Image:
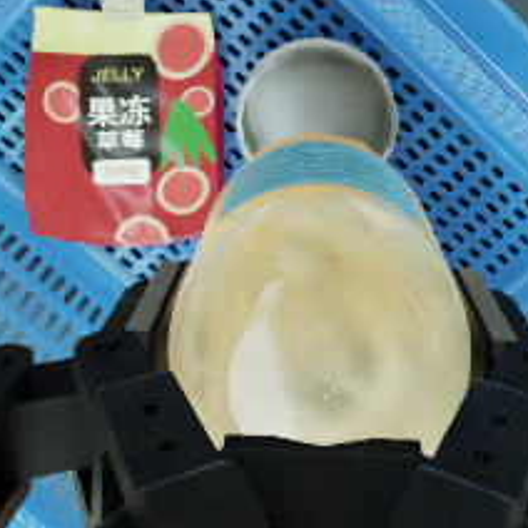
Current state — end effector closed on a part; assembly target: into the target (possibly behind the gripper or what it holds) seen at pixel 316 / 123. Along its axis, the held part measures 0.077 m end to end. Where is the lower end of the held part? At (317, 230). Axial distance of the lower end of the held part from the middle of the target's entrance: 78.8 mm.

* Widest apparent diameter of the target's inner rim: 150 px
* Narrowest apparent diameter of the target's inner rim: 140 px
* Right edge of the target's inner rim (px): (391, 123)
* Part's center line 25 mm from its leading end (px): (317, 267)
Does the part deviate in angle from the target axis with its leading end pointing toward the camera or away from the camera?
Away
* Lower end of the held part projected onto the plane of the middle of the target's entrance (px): (316, 131)
